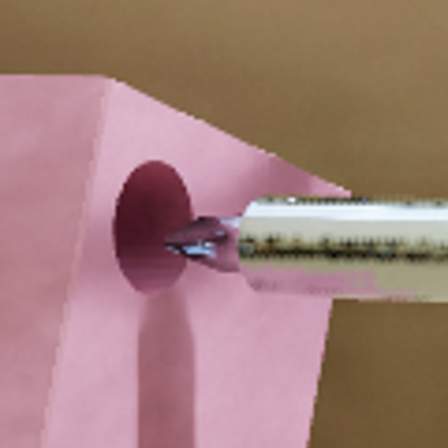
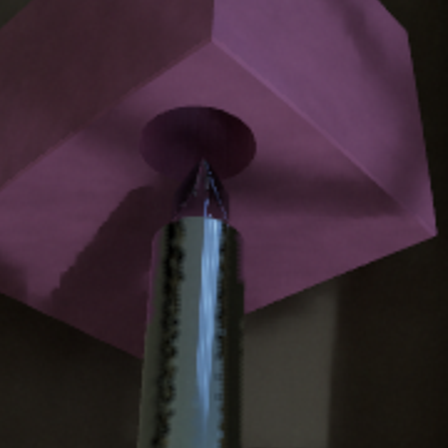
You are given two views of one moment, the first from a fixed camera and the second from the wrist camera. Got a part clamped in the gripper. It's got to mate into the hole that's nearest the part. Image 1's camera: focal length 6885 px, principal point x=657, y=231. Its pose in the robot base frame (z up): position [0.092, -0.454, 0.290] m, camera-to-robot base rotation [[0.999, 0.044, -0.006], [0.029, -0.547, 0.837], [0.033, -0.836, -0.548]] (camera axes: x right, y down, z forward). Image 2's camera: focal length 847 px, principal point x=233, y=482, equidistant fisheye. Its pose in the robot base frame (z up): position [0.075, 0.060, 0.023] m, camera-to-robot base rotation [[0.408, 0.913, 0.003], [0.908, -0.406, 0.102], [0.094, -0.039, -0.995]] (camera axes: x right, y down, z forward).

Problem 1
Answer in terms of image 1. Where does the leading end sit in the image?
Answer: x=166, y=243
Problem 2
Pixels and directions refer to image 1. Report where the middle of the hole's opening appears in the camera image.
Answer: x=153, y=227
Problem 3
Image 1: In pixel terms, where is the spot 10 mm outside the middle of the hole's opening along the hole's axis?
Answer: x=241, y=230
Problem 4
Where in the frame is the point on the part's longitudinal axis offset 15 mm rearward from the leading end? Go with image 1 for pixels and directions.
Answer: x=298, y=246
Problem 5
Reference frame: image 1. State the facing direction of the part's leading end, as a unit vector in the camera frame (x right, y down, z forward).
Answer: [-0.85, -0.02, 0.53]
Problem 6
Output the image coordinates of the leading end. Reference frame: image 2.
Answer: x=203, y=161
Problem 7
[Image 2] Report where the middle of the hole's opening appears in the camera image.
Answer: x=197, y=146
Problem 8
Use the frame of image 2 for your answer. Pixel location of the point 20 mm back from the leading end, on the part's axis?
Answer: x=195, y=315
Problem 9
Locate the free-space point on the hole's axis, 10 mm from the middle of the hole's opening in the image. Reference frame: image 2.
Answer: x=193, y=219
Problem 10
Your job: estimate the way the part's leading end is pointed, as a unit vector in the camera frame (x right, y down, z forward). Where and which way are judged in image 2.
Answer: [0.02, -0.94, 0.34]
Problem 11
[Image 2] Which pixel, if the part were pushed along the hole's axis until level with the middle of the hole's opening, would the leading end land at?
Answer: x=203, y=159
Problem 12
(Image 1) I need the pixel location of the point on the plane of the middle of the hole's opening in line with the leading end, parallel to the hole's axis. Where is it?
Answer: x=163, y=243
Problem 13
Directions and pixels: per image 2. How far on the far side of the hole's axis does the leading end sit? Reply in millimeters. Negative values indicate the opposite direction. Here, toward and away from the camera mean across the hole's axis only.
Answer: 2
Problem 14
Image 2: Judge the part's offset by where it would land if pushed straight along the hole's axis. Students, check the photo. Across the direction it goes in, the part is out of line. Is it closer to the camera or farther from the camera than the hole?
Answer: Farther
